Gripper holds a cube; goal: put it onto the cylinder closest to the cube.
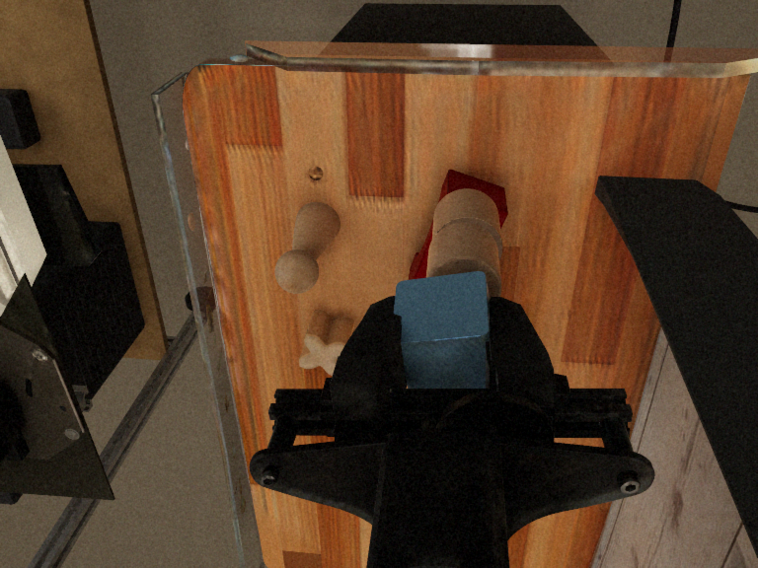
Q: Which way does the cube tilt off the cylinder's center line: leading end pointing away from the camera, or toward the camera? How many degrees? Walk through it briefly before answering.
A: If it were straight, the cube would be seen about 34° from end-on
It's seen about 45° from end-on
Its back end leans 45 - 34 = 11° away from the camera, so its leading end points toward the camera
So: toward, 11 degrees
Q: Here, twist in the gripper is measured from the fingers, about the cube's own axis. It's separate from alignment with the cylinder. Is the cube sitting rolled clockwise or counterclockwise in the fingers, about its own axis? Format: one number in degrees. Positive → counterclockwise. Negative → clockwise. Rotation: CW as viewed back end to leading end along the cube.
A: 8
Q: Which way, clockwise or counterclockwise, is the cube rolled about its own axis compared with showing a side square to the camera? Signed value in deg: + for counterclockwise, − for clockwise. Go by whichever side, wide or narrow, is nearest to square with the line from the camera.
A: 10
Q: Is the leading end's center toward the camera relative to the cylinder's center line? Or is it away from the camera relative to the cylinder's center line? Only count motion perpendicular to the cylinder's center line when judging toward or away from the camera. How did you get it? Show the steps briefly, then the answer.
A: Leading end at (447, 305), cylinder at (463, 290)
Gap along the axis ≈ 17.1 mm
Pushed straight on, it lands at (448, 280)
Its miss has a component of 10.4 px toward the camera
Scale that way ≈ 2.26 px/mm
Offset = 10.4 / 2.26 = 4.6 mm
So: toward
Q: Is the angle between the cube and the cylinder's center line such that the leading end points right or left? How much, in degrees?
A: left, 1 degree
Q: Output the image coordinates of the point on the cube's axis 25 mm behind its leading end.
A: (447, 360)
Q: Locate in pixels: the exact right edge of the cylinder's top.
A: (501, 291)
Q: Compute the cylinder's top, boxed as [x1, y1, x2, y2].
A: [425, 258, 501, 321]
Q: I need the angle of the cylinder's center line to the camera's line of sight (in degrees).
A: 32 degrees
